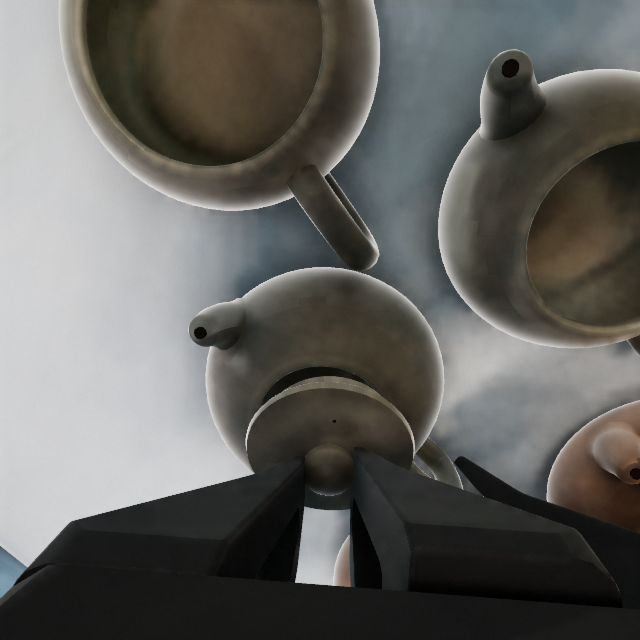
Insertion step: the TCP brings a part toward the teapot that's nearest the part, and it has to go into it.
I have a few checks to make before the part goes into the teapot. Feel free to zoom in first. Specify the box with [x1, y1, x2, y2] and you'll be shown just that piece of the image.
[220, 260, 510, 550]
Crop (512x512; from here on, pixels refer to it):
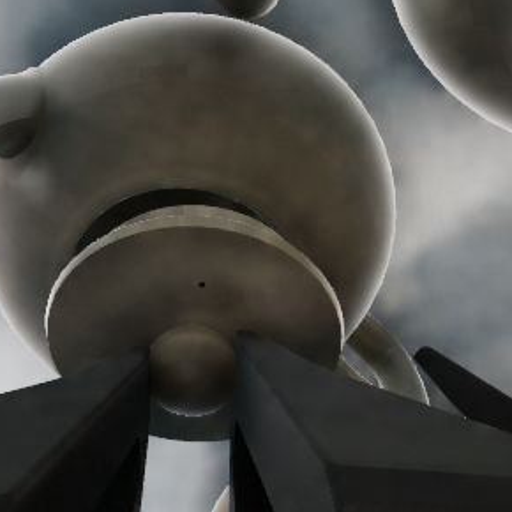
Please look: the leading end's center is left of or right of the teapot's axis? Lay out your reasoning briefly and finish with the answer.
Leading end at (195, 294), teapot at (180, 291)
Gap along the axis ≈ 8.3 mm
Pushed straight in, it lands at (196, 265)
Its miss has a component of 14.6 px right
Scale that way ≈ 5.88 px/mm
Offset = 14.6 / 5.88 = 2.5 mm
Answer: Right
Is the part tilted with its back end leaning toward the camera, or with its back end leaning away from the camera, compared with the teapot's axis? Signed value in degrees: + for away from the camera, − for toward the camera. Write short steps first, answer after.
If it were straight, the part would be seen about 36° from end-on
It's seen about 42° from end-on
Its back end leans 42 - 36 = 6° away from the camera, so its leading end points toward the camera
Answer: 6
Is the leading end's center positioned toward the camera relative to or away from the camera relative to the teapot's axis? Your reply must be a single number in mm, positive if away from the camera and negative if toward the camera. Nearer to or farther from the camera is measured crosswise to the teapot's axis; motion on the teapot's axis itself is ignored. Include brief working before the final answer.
Leading end at (195, 294), teapot at (180, 291)
Gap along the axis ≈ 8.3 mm
Pushed straight in, it lands at (196, 265)
Its miss has a component of 27.4 px toward the camera
Scale that way ≈ 4.94 px/mm
Offset = 27.4 / 4.94 = 5.5 mm
Answer: -5.5
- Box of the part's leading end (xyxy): [82, 202, 309, 374]
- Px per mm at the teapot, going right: 5.8
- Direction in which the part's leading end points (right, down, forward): [0.05, -0.49, 0.87]
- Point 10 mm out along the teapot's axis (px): (178, 328)
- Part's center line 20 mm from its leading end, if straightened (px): (192, 381)
